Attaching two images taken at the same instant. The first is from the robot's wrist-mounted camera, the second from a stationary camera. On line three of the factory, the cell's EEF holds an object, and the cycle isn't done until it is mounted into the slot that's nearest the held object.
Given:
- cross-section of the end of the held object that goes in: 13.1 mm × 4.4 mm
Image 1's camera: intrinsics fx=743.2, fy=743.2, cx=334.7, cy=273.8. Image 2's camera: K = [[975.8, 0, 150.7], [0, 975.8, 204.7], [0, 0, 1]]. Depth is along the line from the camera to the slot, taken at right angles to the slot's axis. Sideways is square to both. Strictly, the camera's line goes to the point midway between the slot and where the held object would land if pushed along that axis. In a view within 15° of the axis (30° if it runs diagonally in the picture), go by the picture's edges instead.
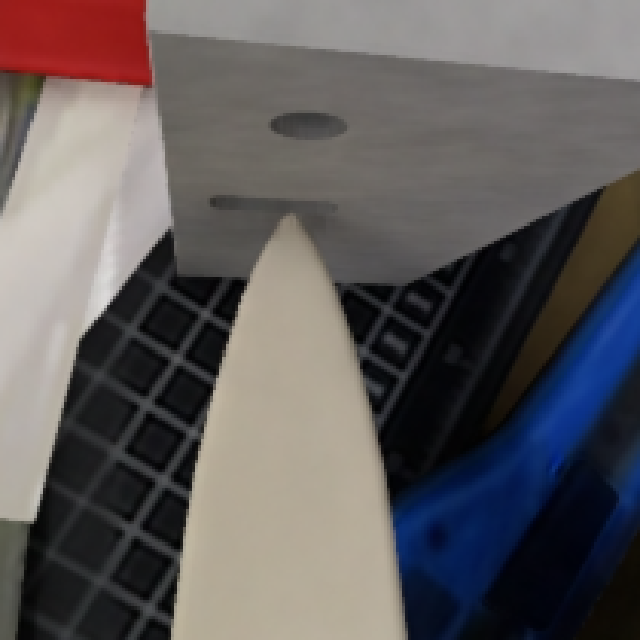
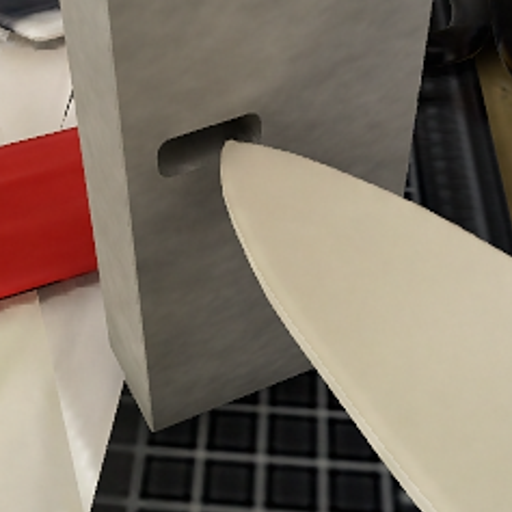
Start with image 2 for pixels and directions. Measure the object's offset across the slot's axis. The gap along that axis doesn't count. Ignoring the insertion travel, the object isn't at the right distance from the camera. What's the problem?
It's too far from the camera.
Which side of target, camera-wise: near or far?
Far.
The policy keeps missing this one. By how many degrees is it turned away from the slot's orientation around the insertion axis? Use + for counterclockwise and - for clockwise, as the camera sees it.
8.0°
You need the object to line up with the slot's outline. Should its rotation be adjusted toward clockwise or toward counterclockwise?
It should be adjusted toward clockwise.
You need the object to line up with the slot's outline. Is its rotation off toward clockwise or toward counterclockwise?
It's off toward counterclockwise.
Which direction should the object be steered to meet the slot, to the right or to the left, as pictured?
It should be steered to the left.
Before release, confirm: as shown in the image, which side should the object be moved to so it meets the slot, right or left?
Left
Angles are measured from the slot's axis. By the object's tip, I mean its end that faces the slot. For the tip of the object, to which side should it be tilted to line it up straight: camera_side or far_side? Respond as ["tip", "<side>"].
["tip", "camera_side"]
